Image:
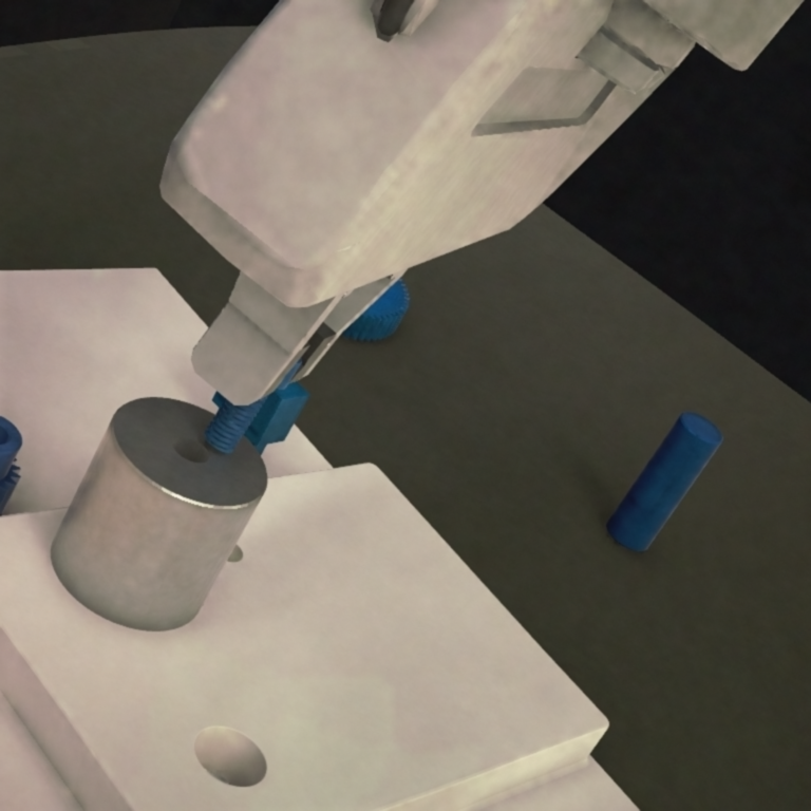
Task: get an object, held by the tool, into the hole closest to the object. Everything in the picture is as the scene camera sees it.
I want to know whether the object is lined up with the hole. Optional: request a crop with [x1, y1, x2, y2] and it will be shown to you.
[140, 370, 280, 510]
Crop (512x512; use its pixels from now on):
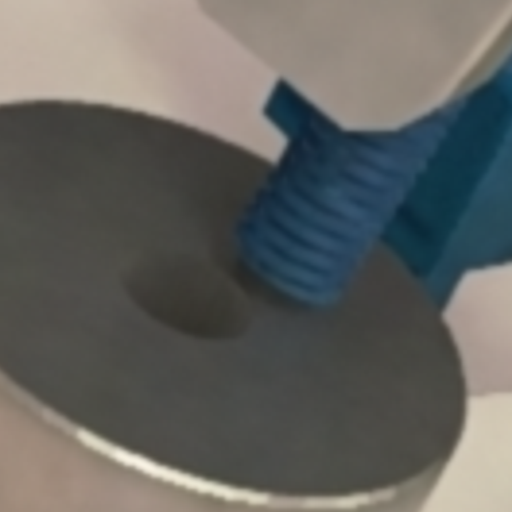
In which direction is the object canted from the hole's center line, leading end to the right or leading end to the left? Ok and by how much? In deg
left, 4°
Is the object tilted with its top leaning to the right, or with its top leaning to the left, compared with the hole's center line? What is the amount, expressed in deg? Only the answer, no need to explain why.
right, 4°
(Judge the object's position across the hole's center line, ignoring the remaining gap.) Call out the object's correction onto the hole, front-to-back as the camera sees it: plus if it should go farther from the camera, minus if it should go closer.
-6 mm
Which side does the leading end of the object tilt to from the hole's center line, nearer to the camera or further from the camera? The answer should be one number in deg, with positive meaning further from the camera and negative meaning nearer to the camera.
-9
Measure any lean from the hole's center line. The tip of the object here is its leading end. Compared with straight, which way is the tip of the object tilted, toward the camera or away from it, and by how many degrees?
Toward the camera, 9°
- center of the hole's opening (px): (187, 293)
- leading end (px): (283, 267)
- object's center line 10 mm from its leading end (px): (362, 143)
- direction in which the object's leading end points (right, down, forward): [-0.53, 0.79, 0.31]
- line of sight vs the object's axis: 68°
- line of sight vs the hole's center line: 58°
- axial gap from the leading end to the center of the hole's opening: 1 mm
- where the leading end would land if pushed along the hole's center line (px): (276, 281)
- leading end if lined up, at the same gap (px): (194, 280)
